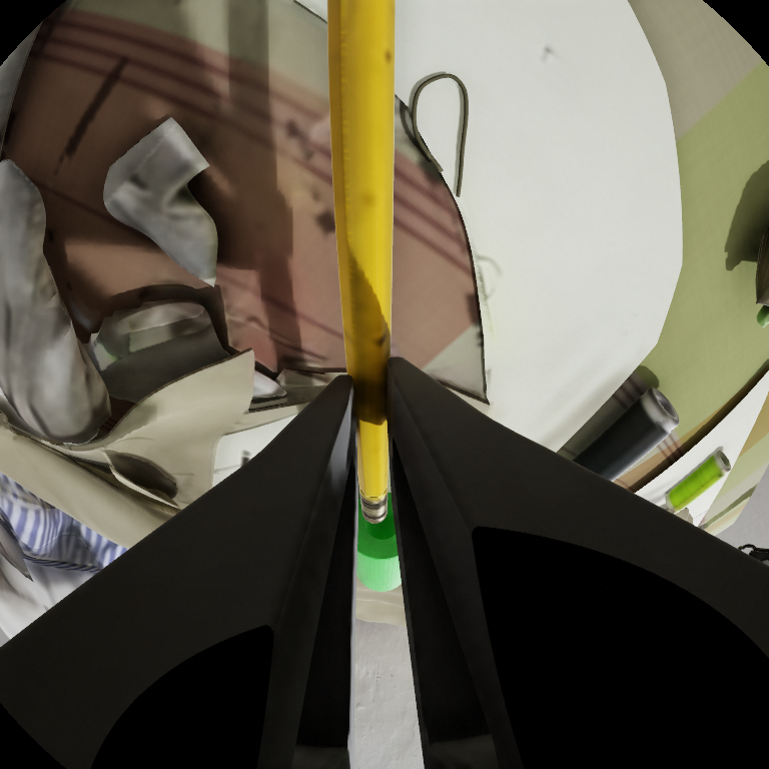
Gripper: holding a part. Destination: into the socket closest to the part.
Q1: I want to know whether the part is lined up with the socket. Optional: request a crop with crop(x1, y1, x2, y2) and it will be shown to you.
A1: crop(330, 480, 440, 590)
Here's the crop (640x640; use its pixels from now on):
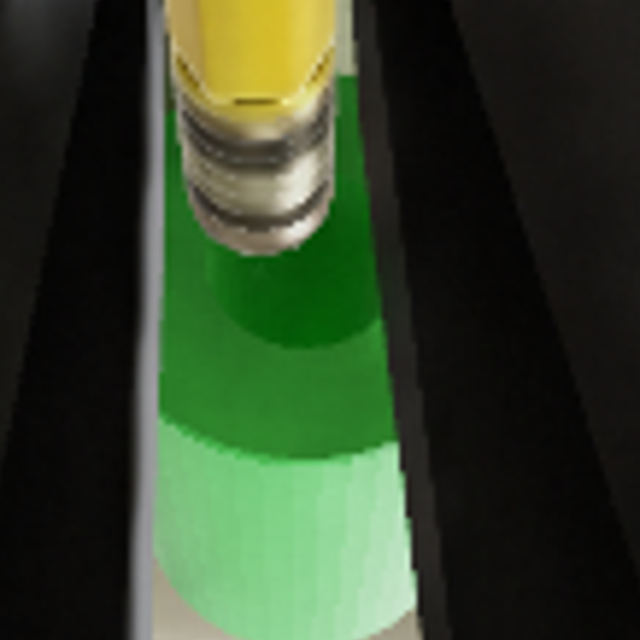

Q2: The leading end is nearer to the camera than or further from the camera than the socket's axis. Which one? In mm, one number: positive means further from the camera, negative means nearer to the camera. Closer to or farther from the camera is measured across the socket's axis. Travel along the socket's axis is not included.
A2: -3

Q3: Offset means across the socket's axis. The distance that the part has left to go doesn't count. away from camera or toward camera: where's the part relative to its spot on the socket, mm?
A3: toward camera, 3 mm

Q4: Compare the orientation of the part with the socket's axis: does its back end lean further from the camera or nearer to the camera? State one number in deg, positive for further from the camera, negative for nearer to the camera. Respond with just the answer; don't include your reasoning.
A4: 0

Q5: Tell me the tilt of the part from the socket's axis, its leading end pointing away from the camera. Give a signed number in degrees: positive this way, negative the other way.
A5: 0

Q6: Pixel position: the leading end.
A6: x=260, y=196

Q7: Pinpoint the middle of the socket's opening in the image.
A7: x=305, y=257

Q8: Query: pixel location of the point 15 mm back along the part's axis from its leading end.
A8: x=254, y=74

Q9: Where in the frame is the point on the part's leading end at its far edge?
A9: x=260, y=133

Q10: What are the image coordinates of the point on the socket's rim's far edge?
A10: x=303, y=169

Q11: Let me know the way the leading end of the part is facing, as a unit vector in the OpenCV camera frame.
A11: [0.00, 0.71, 0.70]

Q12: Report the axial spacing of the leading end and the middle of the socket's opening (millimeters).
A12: 17 mm

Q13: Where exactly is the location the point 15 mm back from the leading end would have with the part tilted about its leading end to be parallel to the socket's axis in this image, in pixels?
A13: x=256, y=75

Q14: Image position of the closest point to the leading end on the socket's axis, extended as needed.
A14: x=306, y=145

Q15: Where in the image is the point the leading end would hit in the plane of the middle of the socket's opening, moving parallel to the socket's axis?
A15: x=264, y=303

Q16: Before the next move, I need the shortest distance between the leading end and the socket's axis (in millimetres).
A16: 4 mm
